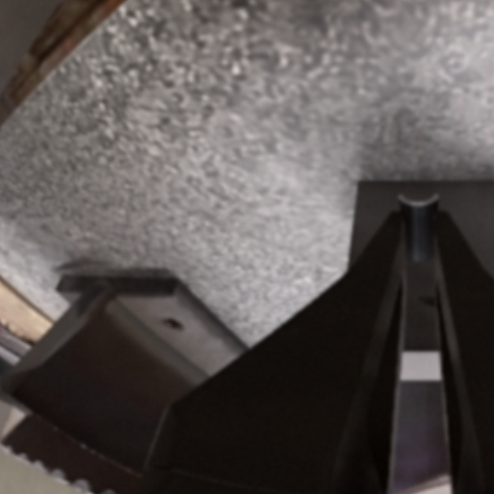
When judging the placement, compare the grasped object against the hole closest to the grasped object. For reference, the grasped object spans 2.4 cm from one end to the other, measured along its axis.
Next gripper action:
Tilt the grasped object's rear end 4° away from the camera, pivoting on its leading end. Shift the grasped object 0.0041 m right and 0.0020 m toward the camera. Then guide it straight in.

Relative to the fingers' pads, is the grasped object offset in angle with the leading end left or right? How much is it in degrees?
0°

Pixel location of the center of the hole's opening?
[435, 301]

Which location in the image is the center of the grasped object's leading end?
[420, 257]

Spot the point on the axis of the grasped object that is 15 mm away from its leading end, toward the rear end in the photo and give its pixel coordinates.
[419, 223]

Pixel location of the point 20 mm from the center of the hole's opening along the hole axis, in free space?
[437, 260]

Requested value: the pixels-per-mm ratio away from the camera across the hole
3.0

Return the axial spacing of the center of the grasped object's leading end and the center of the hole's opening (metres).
0.0182 m

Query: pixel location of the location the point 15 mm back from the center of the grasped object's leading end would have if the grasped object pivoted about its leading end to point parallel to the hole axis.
[420, 219]

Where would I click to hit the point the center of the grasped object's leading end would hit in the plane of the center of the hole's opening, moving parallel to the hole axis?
[420, 295]
